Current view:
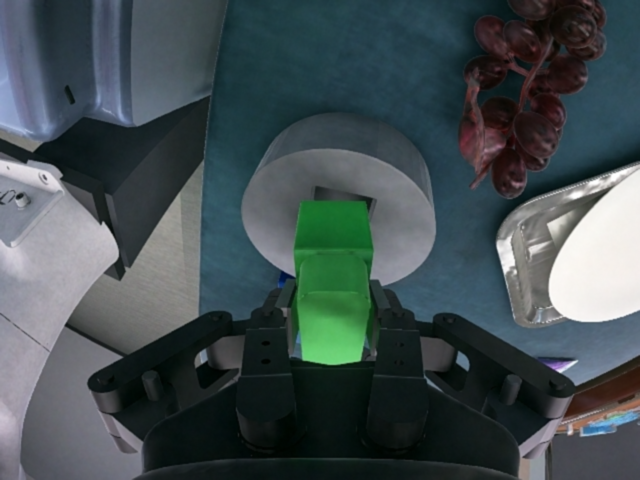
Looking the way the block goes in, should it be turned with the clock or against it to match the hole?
With it

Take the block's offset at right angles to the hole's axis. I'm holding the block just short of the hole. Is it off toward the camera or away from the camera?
It's off toward the camera.

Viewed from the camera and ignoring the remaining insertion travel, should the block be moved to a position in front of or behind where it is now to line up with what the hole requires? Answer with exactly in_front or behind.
behind

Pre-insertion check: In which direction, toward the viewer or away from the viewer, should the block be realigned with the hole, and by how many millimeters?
Away from the viewer, 1.6 mm

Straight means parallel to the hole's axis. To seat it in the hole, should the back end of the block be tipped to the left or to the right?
left

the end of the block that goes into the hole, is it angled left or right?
left

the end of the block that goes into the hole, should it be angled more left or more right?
right

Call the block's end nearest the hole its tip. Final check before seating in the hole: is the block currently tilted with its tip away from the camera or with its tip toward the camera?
It is tilted with its tip 10° away from the camera.

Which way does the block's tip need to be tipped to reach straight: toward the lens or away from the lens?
Toward the lens, by 10°.
